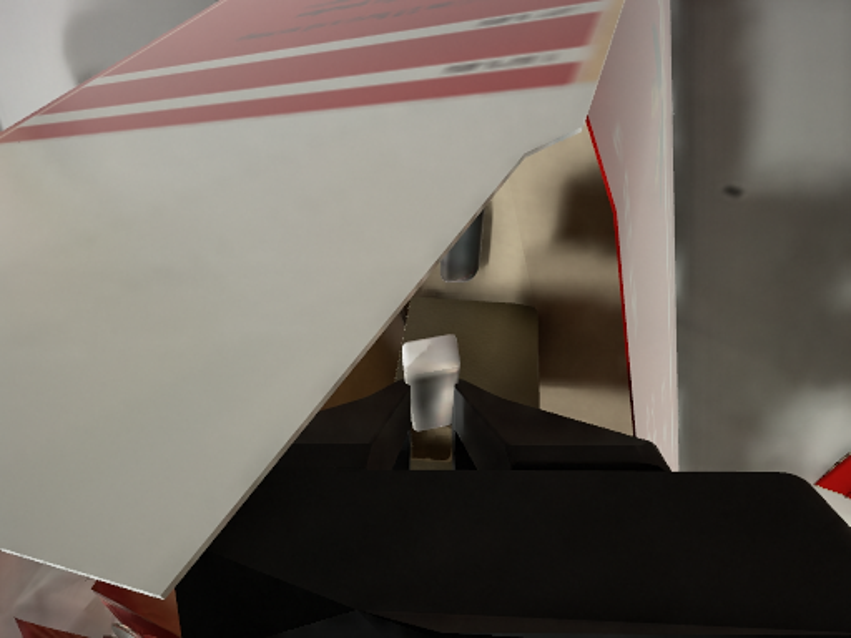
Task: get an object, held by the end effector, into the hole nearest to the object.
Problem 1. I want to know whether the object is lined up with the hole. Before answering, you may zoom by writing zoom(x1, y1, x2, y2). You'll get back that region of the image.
zoom(330, 280, 590, 540)
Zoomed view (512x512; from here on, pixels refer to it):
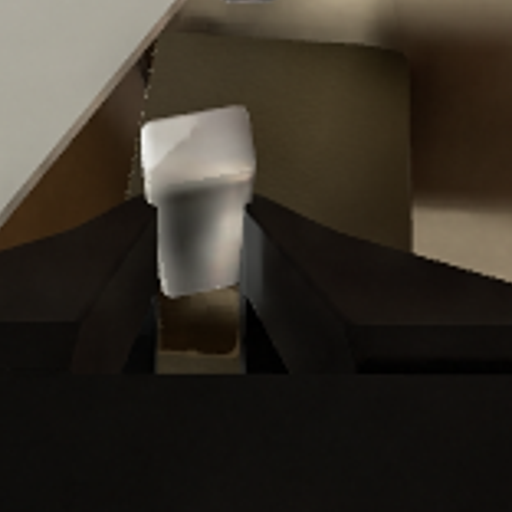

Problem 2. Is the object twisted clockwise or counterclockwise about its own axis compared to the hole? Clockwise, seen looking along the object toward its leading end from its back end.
Counterclockwise

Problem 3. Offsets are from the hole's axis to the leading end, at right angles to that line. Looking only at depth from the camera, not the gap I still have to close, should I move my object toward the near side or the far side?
Toward the far side.

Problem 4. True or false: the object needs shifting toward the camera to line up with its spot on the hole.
False

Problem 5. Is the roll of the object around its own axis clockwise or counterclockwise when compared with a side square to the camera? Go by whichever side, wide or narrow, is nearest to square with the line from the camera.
Counterclockwise

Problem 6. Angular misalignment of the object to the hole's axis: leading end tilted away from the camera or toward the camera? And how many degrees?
Away, 7 degrees

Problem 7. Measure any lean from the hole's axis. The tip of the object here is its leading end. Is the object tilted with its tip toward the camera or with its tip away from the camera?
It's tilted 7° with its tip away from the camera.

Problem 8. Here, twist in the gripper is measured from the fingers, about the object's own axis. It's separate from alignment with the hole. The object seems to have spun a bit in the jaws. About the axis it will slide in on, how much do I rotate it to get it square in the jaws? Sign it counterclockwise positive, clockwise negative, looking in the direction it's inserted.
-6°

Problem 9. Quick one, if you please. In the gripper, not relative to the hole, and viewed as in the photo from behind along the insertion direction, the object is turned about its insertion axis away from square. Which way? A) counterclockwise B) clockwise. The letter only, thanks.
A

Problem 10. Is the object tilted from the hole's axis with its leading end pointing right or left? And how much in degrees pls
0 degrees

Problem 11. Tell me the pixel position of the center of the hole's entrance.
(194, 319)

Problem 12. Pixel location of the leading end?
(195, 265)

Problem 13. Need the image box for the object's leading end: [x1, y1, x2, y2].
[158, 231, 231, 301]

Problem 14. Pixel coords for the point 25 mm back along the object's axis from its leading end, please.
(194, 152)

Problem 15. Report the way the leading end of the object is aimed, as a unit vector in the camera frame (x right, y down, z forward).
[0.01, 0.62, 0.78]

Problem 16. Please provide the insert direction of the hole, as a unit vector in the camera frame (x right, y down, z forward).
[0.02, 0.71, 0.70]

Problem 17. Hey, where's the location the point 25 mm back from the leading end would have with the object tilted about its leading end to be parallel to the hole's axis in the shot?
(192, 131)

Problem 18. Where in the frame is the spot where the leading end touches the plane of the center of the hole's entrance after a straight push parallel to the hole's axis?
(196, 339)
